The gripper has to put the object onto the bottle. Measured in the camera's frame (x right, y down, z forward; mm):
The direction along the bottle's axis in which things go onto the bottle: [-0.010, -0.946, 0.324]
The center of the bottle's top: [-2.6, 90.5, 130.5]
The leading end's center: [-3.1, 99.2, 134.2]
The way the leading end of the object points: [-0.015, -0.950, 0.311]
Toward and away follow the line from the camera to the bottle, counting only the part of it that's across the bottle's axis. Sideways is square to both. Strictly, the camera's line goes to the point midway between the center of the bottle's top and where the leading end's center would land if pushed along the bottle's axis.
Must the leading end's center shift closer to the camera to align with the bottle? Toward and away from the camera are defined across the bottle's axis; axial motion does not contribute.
Yes
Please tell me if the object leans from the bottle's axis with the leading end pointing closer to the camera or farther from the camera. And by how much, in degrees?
1° closer
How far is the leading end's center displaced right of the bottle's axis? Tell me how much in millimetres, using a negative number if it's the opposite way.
-0.4
